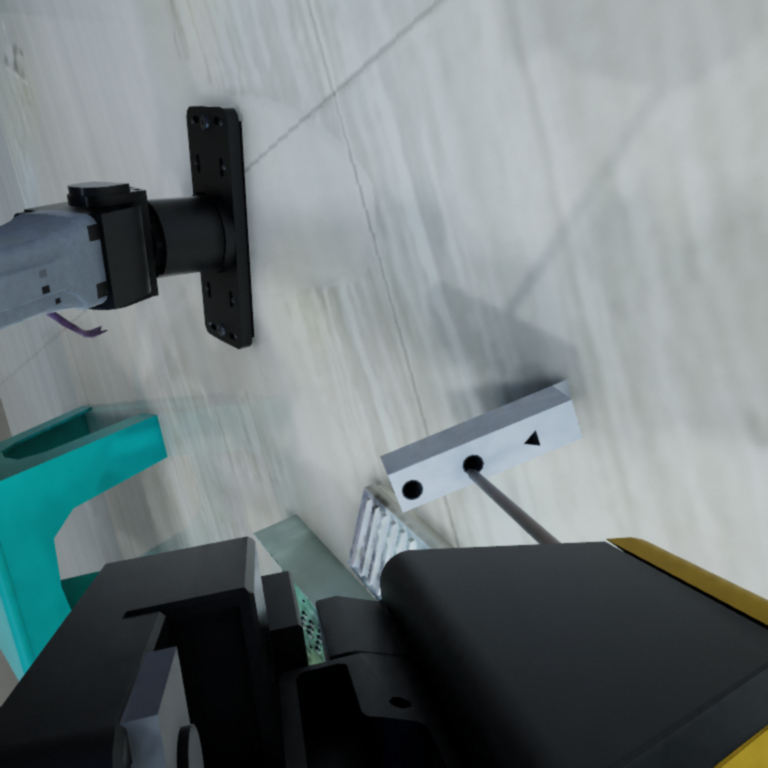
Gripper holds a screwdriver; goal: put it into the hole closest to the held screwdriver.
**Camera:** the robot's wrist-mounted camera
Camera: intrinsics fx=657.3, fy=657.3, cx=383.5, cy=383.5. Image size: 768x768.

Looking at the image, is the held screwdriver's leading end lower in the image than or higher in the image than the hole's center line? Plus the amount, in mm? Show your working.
Leading end at (469, 470), hole at (473, 464)
Gap along the axis ≈ 0.4 mm
Pushed straight in, it lands at (468, 470)
Its miss has a component of 5.2 px down in the image
Scale that way ≈ 1.94 px/mm
Offset = 5.2 / 1.94 = 2.7 mm
So: 2.7 mm lower

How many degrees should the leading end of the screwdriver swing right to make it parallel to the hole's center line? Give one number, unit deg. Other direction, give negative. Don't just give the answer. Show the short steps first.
Leading end at (469, 470)
50 mm back along its center line: (497, 495)
If it were straight, that would be at (503, 519)
The difference has a component of 6.0 px left
At about 2.39 px/mm, that's 6.0 / 2.39 = 2.5 mm
Its rear end leans asin(2.5 / 50) = 3° that way, so its leading end points right
So: -3

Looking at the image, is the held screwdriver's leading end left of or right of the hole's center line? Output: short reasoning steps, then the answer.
Leading end at (469, 470), hole at (473, 464)
Gap along the axis ≈ 0.4 mm
Pushed straight in, it lands at (468, 470)
Its miss has a component of 4.2 px left
Scale that way ≈ 2.03 px/mm
Offset = 4.2 / 2.03 = 2.1 mm
So: left

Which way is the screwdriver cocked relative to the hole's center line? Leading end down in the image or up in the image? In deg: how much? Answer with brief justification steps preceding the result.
Leading end at (469, 470)
50 mm back along its center line: (497, 495)
If it were straight, that would be at (503, 519)
The difference has a component of 22.4 px up in the image
At about 2.26 px/mm, that's 22.4 / 2.26 = 9.9 mm
Its rear end leans asin(9.9 / 50) = 11° that way, so its leading end points down in the image
So: 11 degrees down
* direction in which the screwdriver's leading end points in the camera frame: [-0.10, -0.07, 0.99]
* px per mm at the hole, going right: 2.0
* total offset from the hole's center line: 3.4 mm
